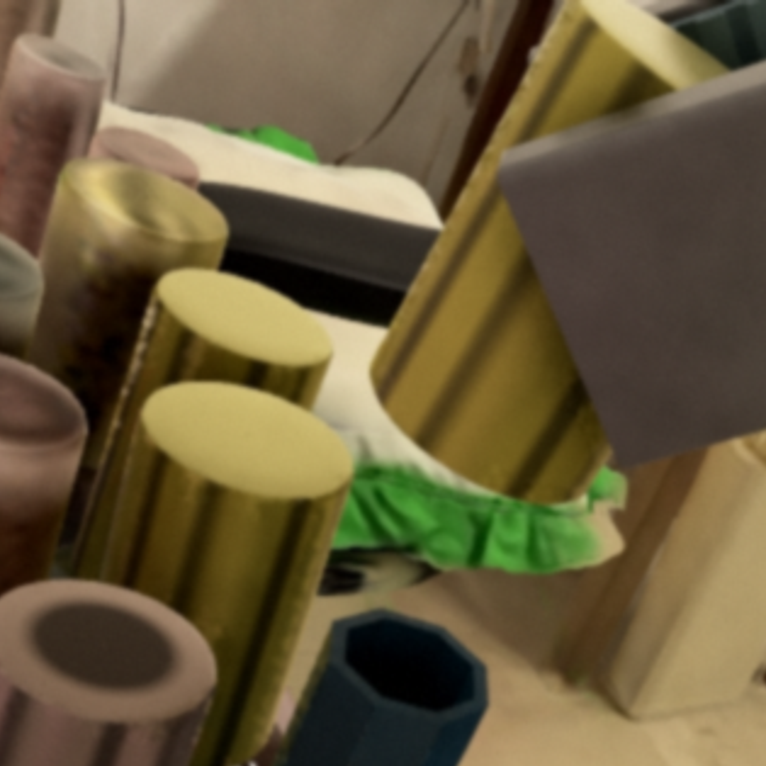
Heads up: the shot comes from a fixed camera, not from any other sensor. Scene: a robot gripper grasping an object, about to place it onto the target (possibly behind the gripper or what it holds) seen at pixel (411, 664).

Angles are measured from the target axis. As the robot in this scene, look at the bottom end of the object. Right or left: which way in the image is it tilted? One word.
left
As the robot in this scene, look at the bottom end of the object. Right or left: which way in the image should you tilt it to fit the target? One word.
right
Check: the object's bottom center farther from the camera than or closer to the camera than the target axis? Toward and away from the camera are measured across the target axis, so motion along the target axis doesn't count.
Farther
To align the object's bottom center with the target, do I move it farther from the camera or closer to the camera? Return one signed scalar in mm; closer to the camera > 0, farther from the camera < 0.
2.1
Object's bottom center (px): (481, 427)
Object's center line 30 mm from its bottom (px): (660, 126)
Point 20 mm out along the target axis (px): (491, 494)
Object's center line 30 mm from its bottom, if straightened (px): (627, 106)
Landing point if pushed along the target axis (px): (386, 639)
